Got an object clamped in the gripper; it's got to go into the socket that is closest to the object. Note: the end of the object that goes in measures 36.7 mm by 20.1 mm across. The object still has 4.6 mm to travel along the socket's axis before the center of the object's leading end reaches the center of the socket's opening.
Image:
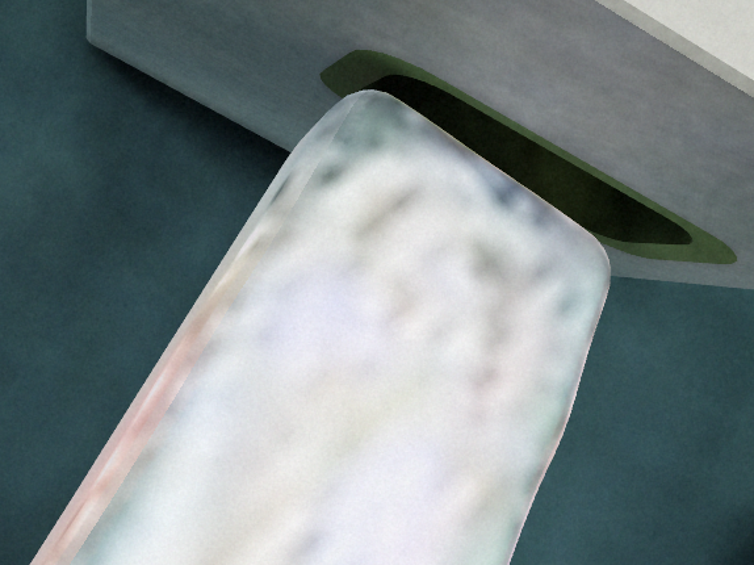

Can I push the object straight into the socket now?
Not yet. Swing the object's rear end 20.4 degrees to the far side, pivoting on its leading end. Move the object 4.5 mm right. Then guide it straight in.
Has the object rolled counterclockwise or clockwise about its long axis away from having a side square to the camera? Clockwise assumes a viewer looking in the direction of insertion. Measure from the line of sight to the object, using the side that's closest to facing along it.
clockwise
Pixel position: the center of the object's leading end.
(463, 185)
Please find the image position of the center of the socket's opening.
(518, 165)
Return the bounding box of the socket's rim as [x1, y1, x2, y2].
[346, 66, 715, 245]
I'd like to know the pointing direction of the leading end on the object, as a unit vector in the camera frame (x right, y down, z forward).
[0.46, -0.77, 0.44]
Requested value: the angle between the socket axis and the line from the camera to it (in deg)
75.7 degrees
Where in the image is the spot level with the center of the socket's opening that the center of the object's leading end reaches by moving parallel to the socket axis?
(481, 148)
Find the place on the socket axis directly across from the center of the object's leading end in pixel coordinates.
(501, 203)
